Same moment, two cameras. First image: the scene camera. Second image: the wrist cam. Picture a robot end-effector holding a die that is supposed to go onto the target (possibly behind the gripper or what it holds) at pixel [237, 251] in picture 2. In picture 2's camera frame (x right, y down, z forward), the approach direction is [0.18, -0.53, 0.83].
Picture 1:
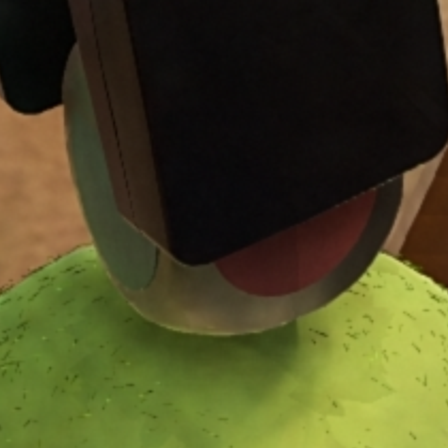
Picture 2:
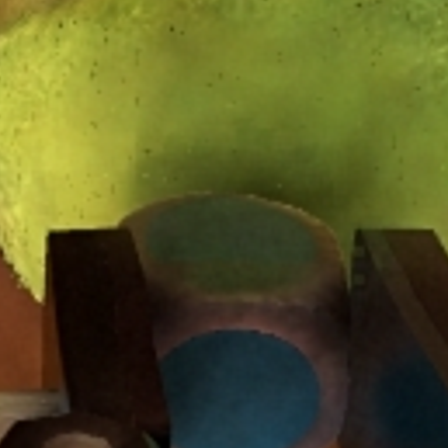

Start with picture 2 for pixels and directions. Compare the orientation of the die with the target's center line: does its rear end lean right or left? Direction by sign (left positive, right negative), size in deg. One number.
-11
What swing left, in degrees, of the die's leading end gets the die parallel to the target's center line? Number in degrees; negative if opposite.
-11
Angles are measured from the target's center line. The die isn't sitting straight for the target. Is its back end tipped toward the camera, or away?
Toward
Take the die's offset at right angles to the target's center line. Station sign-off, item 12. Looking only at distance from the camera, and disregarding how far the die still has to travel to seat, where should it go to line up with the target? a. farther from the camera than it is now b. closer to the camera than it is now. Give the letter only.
a
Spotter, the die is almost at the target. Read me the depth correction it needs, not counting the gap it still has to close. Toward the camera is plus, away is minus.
-1.2 mm
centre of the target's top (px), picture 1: [233, 308]
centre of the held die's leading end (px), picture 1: [234, 261]
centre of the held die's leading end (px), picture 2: [213, 274]
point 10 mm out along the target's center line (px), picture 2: [231, 306]
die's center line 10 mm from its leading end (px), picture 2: [227, 328]
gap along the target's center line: 6.5 mm
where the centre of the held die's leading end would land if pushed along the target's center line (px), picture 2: [217, 239]
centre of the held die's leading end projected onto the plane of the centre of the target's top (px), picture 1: [231, 328]
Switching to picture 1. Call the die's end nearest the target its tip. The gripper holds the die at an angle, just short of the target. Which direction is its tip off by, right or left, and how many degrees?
Right, 7 degrees
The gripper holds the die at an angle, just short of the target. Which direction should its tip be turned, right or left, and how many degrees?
Left, 7 degrees
